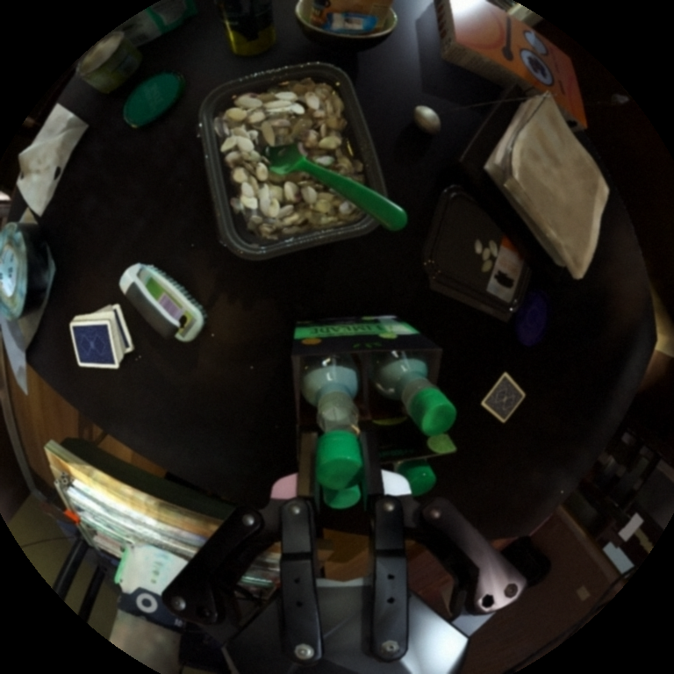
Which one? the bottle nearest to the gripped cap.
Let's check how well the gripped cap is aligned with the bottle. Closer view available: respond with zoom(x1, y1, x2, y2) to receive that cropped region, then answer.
zoom(290, 390, 390, 490)
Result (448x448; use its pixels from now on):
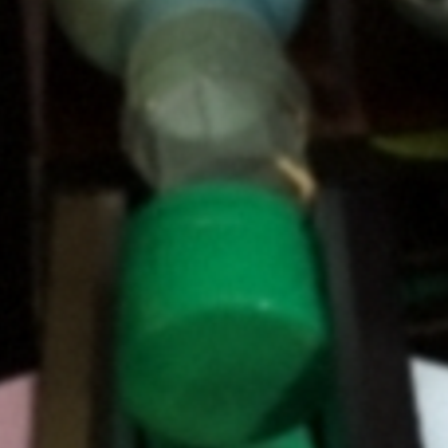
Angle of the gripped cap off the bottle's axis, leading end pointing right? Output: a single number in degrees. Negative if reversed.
5
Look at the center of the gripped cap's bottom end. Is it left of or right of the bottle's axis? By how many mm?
left, 3.6 mm
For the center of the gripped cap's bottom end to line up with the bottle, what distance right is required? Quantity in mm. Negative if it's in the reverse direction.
3.6
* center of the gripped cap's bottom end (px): (216, 262)
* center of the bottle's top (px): (236, 208)
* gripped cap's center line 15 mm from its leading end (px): (222, 351)
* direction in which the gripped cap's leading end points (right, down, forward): [-0.04, -0.30, 0.95]
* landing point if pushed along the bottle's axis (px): (206, 208)
